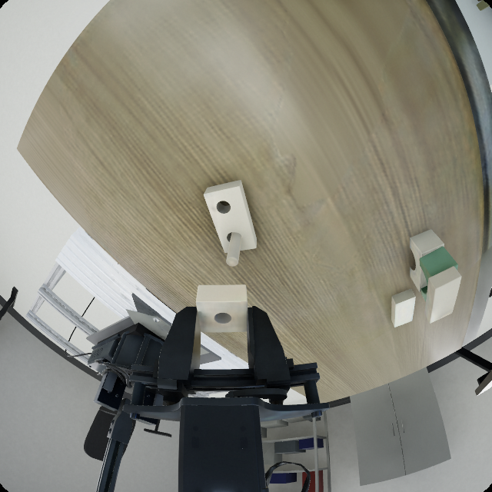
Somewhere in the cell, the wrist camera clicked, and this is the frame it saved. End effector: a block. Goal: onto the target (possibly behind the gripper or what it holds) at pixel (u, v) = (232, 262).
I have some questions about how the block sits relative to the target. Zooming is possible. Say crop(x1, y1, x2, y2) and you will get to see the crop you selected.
crop(170, 240, 290, 360)
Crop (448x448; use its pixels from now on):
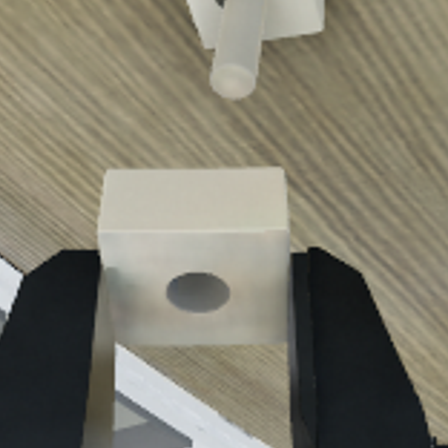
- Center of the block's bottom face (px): (198, 228)
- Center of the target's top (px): (232, 83)
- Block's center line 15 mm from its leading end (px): (197, 293)
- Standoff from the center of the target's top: 0.0333 m
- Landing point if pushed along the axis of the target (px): (219, 104)

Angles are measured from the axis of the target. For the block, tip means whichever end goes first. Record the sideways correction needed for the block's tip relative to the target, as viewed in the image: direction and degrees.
Right, 6°

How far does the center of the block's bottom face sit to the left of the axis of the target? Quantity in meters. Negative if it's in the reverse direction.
0.0019

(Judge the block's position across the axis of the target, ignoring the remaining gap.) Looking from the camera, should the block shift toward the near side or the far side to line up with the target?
Near side

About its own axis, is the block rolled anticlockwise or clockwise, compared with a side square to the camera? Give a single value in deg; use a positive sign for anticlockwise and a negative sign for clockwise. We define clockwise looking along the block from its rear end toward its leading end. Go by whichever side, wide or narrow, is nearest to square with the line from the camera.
3

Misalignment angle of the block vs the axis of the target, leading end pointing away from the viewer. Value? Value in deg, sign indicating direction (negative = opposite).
5

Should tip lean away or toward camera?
toward

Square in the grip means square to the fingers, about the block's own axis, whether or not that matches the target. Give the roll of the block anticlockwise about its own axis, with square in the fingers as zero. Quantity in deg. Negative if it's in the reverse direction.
0
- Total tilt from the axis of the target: 8°
